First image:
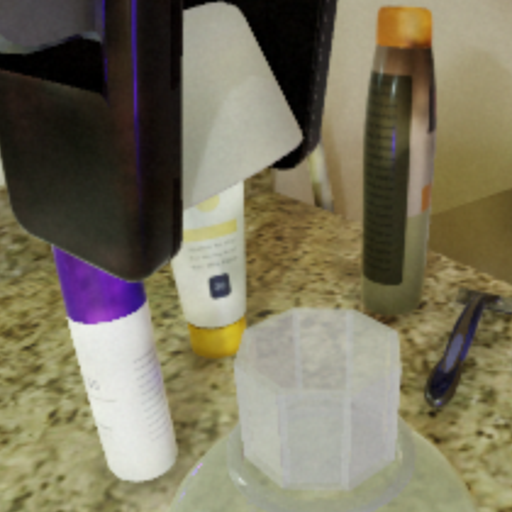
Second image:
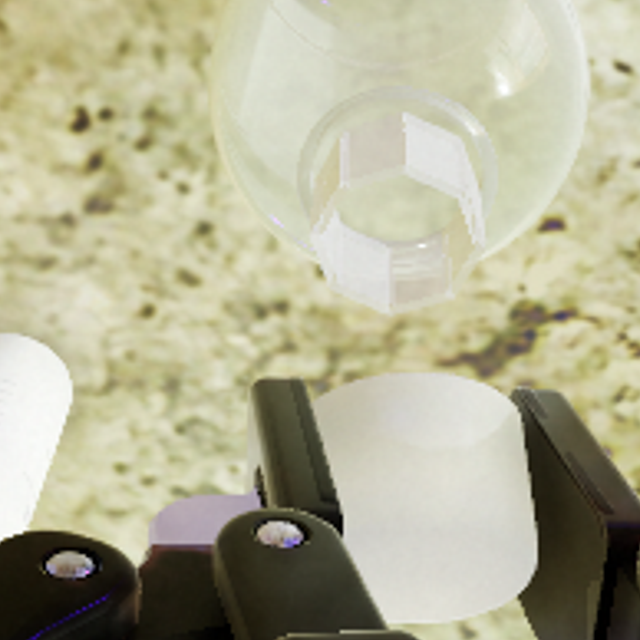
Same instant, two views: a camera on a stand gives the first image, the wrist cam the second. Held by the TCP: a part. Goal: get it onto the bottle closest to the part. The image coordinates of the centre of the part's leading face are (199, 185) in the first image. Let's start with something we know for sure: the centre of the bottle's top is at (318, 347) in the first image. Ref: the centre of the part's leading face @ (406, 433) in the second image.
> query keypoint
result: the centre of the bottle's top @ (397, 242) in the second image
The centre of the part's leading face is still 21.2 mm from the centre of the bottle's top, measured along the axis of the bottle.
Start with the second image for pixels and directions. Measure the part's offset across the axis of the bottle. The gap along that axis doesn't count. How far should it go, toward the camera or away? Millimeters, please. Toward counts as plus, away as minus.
+14.7 mm

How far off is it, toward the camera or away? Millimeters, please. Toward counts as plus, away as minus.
-14.7 mm

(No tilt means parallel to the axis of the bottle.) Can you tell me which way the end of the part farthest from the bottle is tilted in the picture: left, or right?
Right

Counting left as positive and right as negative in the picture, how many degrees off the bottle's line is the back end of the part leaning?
-3°

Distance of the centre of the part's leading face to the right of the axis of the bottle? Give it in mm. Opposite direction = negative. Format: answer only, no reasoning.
0.4

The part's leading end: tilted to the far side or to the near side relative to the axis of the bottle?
near side
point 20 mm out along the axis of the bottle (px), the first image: (313, 201)
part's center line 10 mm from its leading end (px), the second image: (412, 507)
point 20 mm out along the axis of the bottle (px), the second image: (399, 327)
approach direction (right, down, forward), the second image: [0.12, -0.50, 0.86]
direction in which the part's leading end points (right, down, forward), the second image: [0.03, -0.78, 0.62]
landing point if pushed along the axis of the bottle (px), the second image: (403, 336)
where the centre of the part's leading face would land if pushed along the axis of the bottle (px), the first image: (217, 331)

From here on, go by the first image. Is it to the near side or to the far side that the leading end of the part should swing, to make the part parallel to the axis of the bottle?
far side

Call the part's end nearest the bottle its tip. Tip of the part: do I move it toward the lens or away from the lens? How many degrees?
Away from the lens, 7°
